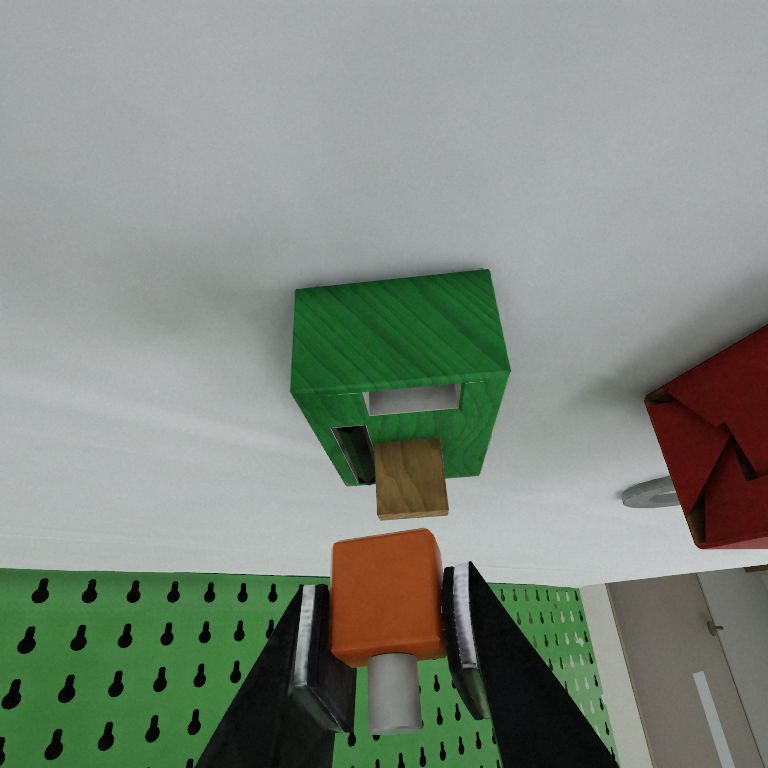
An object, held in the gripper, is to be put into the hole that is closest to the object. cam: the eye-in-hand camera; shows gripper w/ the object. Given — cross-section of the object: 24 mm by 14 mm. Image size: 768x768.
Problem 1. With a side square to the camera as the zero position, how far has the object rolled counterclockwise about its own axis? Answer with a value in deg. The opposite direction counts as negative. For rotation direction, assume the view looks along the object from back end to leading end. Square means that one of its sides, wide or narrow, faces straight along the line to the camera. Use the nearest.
12.6

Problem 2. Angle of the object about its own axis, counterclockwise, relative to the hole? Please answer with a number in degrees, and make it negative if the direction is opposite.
8.0

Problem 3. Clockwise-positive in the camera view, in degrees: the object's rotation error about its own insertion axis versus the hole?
-8.0°

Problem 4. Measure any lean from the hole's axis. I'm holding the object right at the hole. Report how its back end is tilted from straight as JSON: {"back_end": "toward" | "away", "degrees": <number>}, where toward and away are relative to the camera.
{"back_end": "toward", "degrees": 13.9}

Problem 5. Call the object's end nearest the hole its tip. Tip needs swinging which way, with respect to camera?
Toward the camera.

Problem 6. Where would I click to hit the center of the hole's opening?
[412, 402]

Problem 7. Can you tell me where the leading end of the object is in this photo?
[386, 542]

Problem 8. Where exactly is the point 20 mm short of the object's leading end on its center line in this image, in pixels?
[390, 636]

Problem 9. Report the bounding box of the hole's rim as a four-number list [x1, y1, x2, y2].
[360, 383, 463, 419]

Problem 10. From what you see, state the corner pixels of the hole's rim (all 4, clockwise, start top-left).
[360, 393], [463, 383], [459, 410], [368, 419]

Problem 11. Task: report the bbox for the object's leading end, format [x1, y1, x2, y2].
[331, 523, 438, 559]

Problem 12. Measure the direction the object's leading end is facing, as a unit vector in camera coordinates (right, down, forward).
[-0.04, -0.74, 0.67]

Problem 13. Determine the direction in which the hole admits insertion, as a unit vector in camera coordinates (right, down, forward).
[-0.05, -0.88, 0.48]

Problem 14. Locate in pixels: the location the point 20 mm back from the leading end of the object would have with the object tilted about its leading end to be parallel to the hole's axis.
[391, 639]

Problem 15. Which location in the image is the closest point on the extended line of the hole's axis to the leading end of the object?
[425, 540]

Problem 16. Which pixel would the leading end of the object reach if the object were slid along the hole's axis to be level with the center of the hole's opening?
[378, 404]
